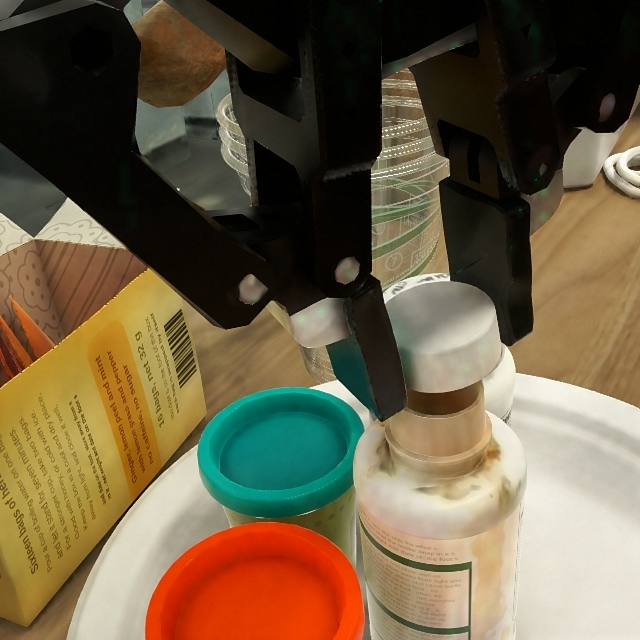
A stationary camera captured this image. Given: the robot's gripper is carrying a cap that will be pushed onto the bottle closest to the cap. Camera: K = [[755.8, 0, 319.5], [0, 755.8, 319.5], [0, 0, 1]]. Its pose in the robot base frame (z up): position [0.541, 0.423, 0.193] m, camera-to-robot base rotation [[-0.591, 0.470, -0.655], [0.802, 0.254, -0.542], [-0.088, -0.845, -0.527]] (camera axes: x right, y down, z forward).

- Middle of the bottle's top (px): (437, 388)
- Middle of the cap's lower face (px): (440, 353)
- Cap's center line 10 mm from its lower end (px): (434, 318)
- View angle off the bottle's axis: 53°
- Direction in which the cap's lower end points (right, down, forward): [0.22, 0.79, 0.57]
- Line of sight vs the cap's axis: 51°
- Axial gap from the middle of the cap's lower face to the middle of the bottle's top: 8 mm
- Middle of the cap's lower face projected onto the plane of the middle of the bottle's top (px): (440, 380)
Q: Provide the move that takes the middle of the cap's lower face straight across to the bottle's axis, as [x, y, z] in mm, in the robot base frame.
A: [2.8, 0.6, 0.0]
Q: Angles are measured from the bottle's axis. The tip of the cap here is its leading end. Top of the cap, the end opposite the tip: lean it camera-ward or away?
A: Away
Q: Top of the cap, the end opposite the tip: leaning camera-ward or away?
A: Camera-ward
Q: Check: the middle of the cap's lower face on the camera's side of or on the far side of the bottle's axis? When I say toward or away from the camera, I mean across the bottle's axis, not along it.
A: Far side
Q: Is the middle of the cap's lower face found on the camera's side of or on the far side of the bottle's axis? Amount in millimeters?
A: 3 mm to the far side
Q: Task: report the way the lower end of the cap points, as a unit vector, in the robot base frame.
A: [-0.13, 0.07, -0.99]
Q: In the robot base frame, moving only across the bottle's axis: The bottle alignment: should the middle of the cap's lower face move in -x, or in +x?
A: +x
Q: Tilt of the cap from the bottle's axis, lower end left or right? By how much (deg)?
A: 7° right
